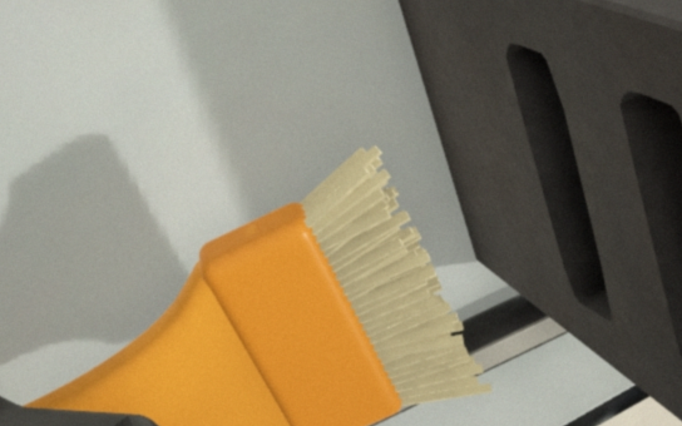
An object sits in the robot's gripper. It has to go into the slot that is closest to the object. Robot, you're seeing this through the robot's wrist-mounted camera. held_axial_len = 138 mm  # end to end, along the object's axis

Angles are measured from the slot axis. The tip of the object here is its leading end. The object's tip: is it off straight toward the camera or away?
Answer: Toward, by 15°.
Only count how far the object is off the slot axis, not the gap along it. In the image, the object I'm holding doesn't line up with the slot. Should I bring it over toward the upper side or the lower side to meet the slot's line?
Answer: upper
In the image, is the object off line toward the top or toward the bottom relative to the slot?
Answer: Toward the bottom
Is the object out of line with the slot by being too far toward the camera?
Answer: Yes
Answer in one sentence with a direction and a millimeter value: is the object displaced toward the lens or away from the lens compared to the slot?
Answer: It is displaced 1.6 mm toward the lens.
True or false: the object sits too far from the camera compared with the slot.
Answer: False
